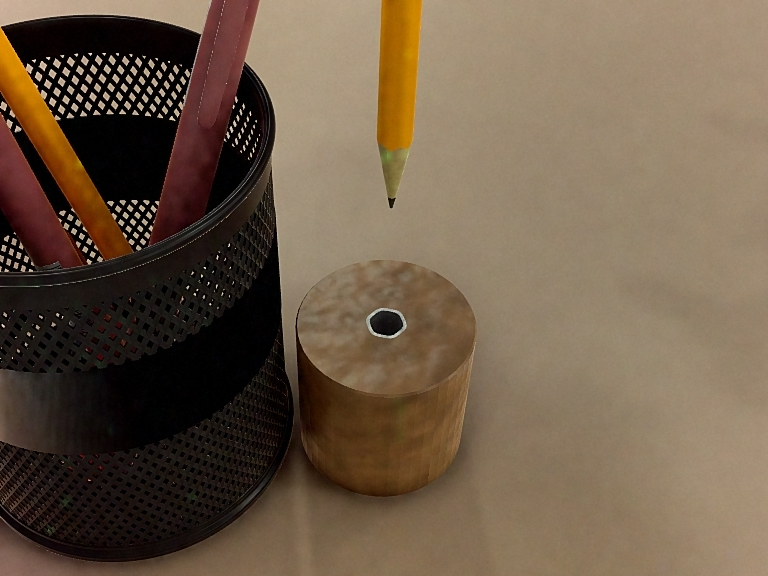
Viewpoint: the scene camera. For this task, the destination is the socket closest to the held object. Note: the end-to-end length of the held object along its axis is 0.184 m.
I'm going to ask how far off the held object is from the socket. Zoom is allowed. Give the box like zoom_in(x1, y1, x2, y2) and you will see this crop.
zoom_in(170, 40, 530, 400)
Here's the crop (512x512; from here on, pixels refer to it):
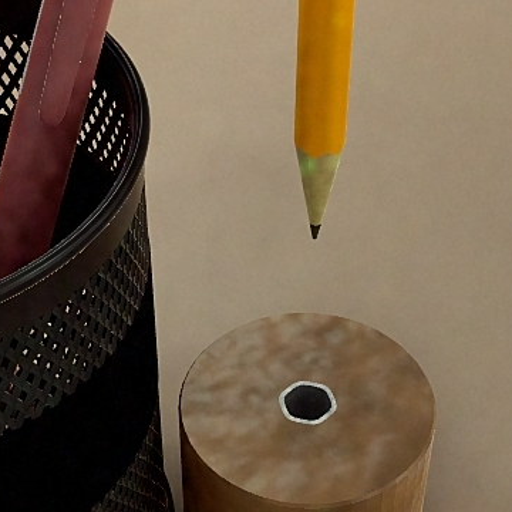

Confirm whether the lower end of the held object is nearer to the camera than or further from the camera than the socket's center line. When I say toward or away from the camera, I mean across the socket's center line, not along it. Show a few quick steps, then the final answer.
Leading end at x=314, y=238, socket at x=307, y=402
Gap along the axis ≈ 33.1 mm
Pushed straight in, it lands at x=307, y=383
Its miss has a component of 18.6 px further from the camera
Scale that way ≈ 4.44 px/mm
Offset = 18.6 / 4.44 = 4.2 mm
Answer: Further

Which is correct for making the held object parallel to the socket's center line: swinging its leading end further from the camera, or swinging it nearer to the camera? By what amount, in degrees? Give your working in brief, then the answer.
Leading end at x=314, y=238
30 mm back along its center line: x=323, y=71
If it were straight, that would be at x=322, y=74
The difference has a component of 2.7 px further from the camera
At about 4.32 px/mm, that's 2.7 / 4.32 = 0.6 mm
Its top leans asin(0.6 / 30) = 1° that way, so its leading end points nearer to the camera
Answer: 1° further

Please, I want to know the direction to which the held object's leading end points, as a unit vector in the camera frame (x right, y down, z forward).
[-0.03, 0.70, 0.71]
